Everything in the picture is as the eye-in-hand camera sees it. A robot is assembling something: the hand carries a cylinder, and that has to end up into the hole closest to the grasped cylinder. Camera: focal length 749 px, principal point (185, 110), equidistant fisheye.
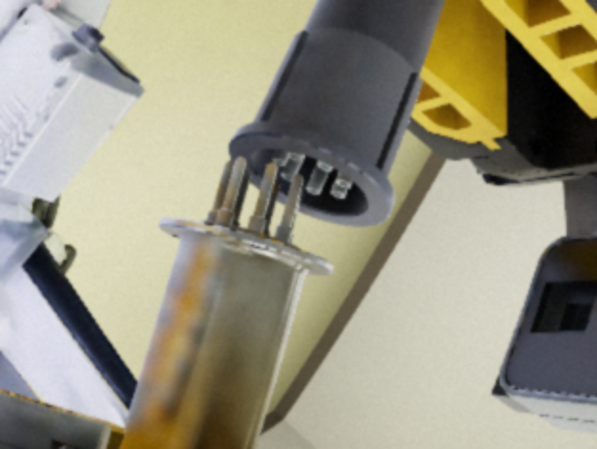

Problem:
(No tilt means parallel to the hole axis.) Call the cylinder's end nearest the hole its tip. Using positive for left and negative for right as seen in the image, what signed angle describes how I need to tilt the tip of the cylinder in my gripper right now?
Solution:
-10°

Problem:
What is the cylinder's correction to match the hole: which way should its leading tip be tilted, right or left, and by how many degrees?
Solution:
Right, 10 degrees

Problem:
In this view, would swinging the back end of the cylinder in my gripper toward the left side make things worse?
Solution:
No

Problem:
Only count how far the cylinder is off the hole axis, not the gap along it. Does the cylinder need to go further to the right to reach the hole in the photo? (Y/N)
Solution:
Y

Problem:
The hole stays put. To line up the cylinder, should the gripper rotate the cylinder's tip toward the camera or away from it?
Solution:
Rotate the tip 9° away from the camera.

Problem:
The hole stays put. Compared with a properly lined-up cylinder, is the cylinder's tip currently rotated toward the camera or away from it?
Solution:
The tip is rotated 9° toward the camera.

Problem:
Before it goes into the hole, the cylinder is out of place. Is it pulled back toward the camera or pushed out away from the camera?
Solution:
Pulled back

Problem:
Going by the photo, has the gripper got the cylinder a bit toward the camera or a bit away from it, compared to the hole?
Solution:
A bit toward the camera, 4.0 mm.
